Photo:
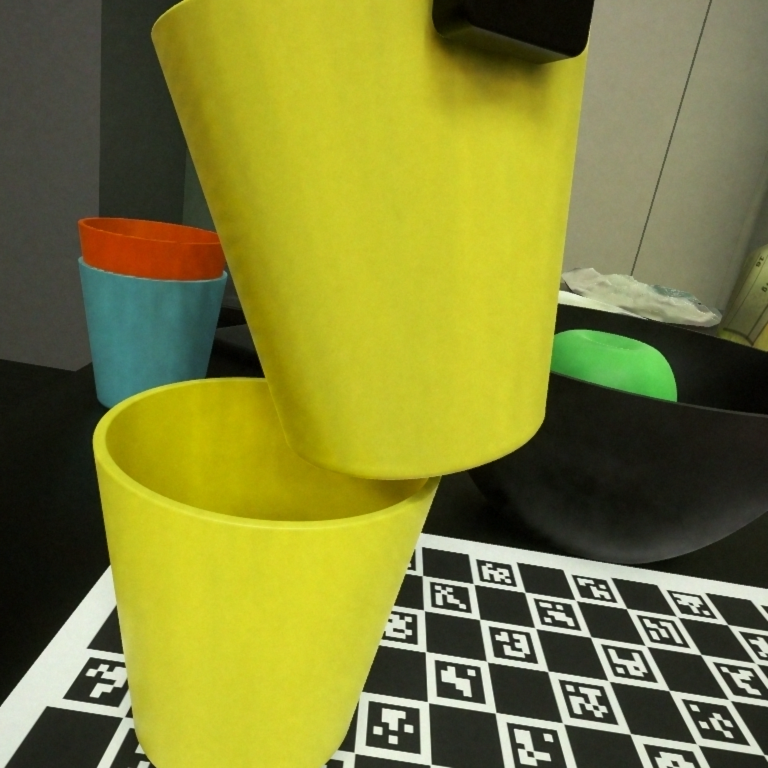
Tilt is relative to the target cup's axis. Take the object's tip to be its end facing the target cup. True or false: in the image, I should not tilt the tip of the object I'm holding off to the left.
False

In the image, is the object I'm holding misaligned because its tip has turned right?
Yes

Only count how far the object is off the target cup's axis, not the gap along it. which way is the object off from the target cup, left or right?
right

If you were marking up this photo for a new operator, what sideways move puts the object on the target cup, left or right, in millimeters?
Left, 30.4 mm

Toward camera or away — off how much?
1.9 mm toward the camera.
